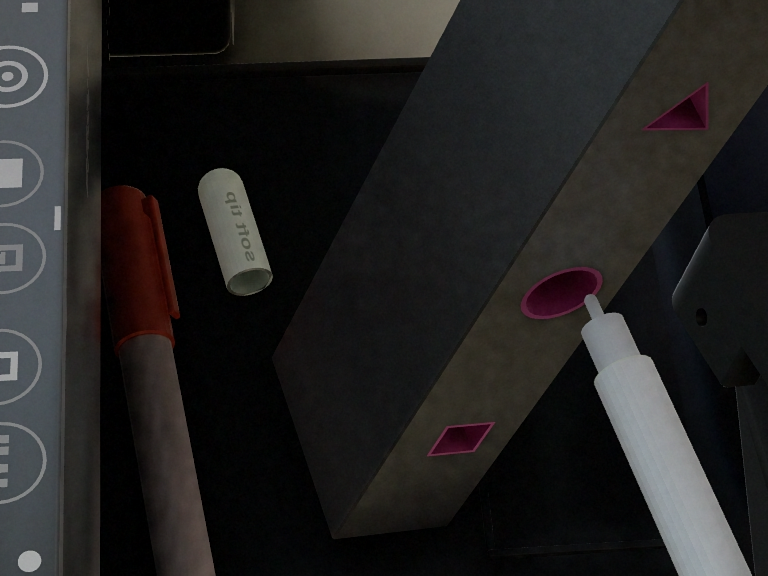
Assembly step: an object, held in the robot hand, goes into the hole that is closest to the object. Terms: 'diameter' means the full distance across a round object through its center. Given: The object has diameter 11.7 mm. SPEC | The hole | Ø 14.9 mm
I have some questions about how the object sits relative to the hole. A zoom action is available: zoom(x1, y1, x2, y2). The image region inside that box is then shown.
zoom(428, 190, 768, 530)
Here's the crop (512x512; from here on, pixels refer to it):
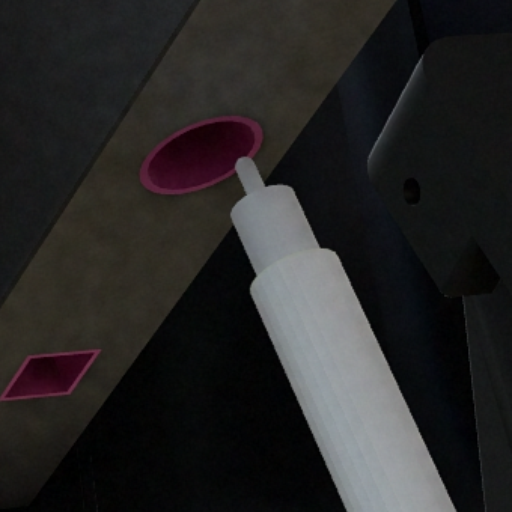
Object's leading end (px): (241, 158)
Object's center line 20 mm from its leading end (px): (300, 288)
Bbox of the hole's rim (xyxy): [147, 120, 255, 189]
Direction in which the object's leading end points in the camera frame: [-0.31, -0.81, 0.50]
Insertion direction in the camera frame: [-0.31, -0.80, 0.51]
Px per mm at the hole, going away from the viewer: 3.7
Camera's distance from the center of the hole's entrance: 37.3 cm
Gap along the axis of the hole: 3.8 mm
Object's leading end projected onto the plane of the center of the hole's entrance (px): (230, 135)
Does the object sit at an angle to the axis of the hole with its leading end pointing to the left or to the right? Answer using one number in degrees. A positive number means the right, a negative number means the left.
-0.1
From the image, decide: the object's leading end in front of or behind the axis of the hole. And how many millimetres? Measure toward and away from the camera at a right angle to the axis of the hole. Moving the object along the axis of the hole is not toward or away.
1.9 mm in front
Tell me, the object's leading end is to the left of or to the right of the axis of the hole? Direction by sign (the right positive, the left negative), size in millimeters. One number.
4.6
